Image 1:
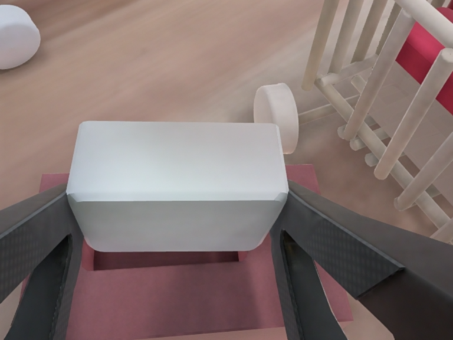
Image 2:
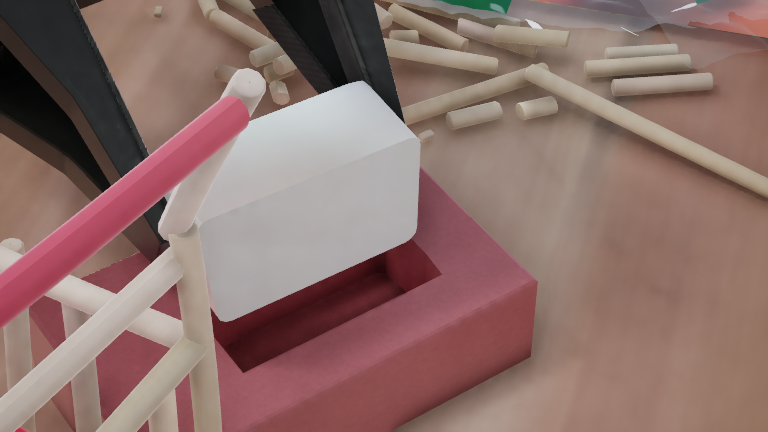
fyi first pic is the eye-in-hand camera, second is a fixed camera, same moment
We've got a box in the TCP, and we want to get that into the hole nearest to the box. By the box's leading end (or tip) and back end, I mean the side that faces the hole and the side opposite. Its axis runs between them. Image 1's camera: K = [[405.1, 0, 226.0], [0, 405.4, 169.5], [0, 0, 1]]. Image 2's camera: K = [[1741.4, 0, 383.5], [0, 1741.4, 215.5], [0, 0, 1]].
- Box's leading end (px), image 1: (179, 218)
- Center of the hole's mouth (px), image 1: (164, 231)
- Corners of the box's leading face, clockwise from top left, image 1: (104, 187), (252, 187), (258, 252), (95, 255)
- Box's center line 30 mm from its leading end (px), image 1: (177, 161)
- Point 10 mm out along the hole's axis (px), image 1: (163, 217)
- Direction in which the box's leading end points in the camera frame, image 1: [-0.08, 0.56, 0.82]
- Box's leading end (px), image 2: (292, 251)
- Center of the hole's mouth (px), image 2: (317, 288)
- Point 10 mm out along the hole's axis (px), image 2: (316, 257)
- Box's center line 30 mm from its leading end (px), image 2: (288, 149)
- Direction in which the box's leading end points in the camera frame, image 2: [-0.01, 0.71, 0.70]
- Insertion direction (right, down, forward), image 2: [0.00, 0.72, 0.70]
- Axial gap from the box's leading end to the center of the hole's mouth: 13 mm
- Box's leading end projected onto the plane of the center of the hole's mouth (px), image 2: (293, 291)
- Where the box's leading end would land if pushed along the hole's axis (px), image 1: (179, 236)
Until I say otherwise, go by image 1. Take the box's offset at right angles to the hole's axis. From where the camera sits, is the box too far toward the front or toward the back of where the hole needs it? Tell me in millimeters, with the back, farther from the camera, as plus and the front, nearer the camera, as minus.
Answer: -2 mm
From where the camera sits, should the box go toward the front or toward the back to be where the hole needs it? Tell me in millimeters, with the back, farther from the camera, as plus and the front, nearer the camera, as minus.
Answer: +2 mm
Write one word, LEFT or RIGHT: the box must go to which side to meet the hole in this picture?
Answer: LEFT
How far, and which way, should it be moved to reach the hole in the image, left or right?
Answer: 5 mm left
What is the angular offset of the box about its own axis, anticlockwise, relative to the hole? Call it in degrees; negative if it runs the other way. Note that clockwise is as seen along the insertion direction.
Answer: -3
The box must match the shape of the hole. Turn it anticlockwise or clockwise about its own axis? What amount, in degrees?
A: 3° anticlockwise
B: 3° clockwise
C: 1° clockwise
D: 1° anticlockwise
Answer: A
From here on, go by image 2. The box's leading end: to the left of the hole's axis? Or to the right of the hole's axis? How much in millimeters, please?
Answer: Left, 5 mm
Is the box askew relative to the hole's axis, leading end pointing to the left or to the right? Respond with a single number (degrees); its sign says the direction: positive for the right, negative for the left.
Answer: 0
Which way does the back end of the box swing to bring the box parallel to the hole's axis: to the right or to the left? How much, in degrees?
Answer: 0°
